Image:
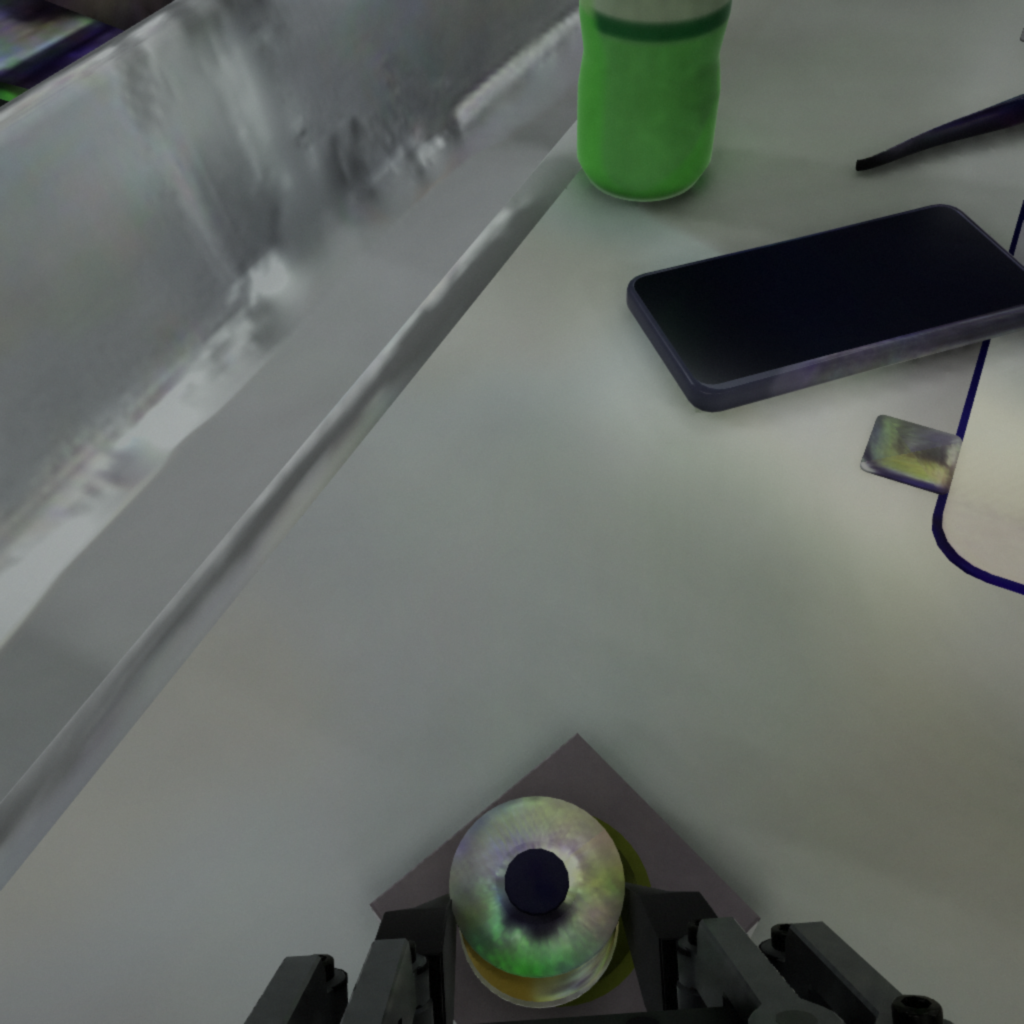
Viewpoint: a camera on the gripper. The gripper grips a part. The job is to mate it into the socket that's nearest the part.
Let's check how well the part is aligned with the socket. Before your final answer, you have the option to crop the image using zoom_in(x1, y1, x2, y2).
zoom_in(330, 604, 750, 1024)
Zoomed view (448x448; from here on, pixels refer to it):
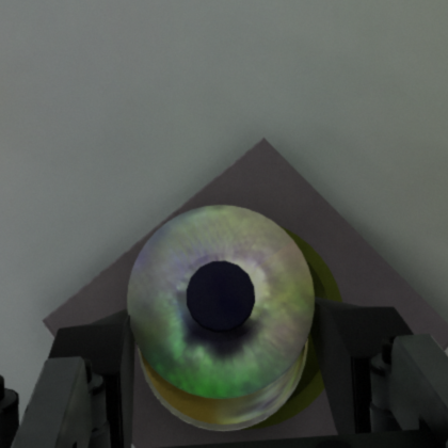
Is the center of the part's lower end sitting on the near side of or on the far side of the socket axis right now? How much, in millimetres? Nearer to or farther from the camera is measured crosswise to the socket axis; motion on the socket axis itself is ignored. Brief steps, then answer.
Leading end at x=222, y=337, socket at x=241, y=317
Gap along the axis ≈ 11.8 mm
Pushed straight in, it lands at x=223, y=353
Its miss has a component of 36.2 px to the near side
Scale that way ≈ 4.48 px/mm
Offset = 36.2 / 4.48 = 8.1 mm
Final answer: 8.1 mm to the near side
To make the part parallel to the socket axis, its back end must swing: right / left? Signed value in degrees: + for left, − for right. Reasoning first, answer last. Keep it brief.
Leading end at x=222, y=337
20 mm back along its center line: x=221, y=308
If it were straight, that would be at x=220, y=308
The difference has a component of 0.2 px right
At about 4.86 px/mm, that's 0.2 / 4.86 = 0.0 mm
Its back end leans asin(0.0 / 20) = 0° that way
Final answer: 0
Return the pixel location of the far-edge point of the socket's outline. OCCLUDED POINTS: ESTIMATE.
x=238, y=230
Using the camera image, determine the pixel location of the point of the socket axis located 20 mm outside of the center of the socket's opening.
x=241, y=287
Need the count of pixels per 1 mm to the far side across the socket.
4.4
